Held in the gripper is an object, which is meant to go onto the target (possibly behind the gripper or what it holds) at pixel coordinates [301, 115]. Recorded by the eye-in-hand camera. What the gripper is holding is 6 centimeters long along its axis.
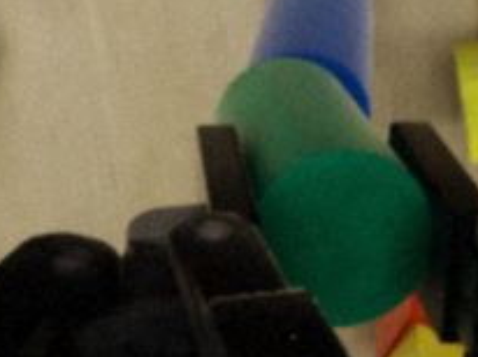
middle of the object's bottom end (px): (283, 123)
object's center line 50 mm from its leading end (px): (329, 217)
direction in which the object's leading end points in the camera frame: [-0.06, -0.25, 0.97]
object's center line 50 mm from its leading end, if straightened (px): (256, 261)
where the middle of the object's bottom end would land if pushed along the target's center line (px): (285, 110)
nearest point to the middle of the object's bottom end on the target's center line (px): (299, 128)

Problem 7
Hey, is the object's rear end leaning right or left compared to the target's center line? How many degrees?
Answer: right, 12°

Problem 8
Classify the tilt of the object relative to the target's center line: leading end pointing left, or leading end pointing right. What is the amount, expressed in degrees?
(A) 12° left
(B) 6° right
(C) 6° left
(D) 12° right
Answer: A

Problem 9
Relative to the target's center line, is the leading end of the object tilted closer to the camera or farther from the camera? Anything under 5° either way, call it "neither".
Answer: farther

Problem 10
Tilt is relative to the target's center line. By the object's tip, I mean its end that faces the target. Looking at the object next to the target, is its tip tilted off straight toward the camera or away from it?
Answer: Its tip is tilted off away from the camera.
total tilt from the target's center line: 17°
